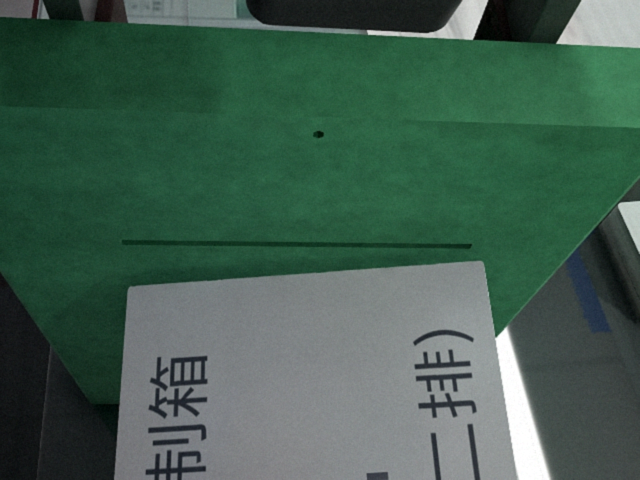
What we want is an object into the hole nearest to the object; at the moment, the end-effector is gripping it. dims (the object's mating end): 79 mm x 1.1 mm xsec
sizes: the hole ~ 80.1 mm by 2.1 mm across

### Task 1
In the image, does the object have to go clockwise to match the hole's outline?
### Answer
Yes.

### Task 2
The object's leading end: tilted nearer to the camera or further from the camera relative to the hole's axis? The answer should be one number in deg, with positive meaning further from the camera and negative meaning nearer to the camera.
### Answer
-7

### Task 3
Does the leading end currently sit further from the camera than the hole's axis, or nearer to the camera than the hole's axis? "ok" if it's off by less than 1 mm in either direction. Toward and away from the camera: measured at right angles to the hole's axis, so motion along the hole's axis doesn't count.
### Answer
ok

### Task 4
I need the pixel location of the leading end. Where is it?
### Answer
(303, 273)

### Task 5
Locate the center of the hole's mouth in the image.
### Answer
(301, 244)

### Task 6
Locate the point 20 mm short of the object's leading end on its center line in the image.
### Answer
(306, 362)

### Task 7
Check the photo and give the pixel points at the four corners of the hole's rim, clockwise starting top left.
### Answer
(119, 239), (472, 244), (470, 248), (120, 244)

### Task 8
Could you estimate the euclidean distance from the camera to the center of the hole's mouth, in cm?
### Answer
14.8 cm

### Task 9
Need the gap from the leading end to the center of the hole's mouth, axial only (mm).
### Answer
7.3

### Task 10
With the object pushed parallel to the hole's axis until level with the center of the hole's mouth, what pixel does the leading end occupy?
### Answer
(302, 244)

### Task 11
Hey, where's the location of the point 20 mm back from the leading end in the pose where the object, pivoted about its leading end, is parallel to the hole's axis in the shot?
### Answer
(306, 359)
